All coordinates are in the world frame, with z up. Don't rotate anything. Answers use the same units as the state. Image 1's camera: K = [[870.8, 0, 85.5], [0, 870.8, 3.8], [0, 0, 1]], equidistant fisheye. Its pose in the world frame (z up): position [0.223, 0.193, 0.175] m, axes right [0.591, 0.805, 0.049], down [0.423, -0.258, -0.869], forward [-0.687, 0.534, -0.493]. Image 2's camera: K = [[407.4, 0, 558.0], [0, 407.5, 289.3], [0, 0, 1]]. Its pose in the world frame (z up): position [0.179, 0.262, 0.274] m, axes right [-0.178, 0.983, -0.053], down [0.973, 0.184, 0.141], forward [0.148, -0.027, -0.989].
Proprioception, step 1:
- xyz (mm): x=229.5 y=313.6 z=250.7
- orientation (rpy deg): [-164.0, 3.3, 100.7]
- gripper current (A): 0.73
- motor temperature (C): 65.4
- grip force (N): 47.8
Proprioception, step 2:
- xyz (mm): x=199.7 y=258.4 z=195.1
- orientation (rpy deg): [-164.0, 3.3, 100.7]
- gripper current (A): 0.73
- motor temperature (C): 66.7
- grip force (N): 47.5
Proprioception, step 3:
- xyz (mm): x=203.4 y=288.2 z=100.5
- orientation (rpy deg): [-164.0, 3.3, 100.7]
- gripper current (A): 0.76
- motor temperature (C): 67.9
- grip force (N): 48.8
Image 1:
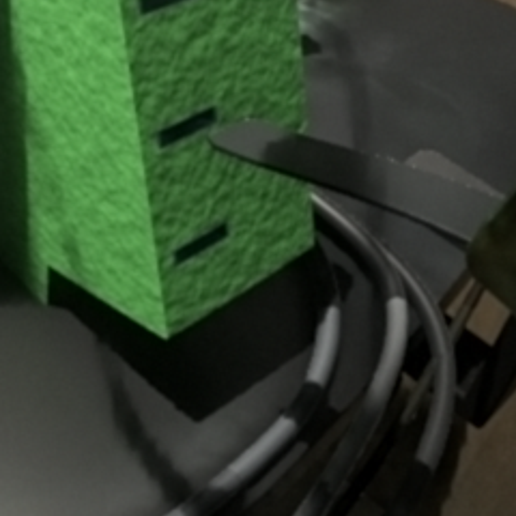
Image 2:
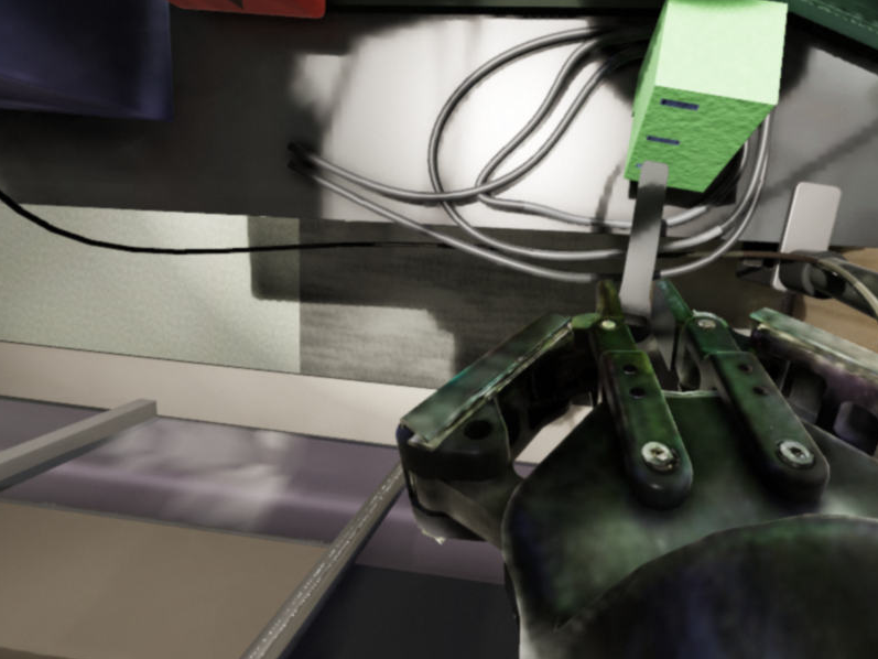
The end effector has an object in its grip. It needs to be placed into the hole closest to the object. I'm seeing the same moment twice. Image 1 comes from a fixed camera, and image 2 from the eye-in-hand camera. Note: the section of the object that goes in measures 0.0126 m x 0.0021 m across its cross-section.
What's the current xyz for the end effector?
x=203.4 y=288.2 z=100.5
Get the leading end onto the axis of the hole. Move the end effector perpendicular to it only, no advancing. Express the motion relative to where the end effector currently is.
x=1.2 y=2.1 z=-3.5
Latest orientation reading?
[-164.0, 3.3, 100.7]
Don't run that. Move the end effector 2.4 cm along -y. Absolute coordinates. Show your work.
Now at x=203.4 y=288.2 z=100.5
Move by x=0.0 y=-24.0 z=0.0
x: 203.4 + 0.0 = 203.4
y: 288.2 - 24.0 = 264.2
z: 100.5 + 0.0 = 100.5
Final answer: x=203.4 y=264.2 z=100.5
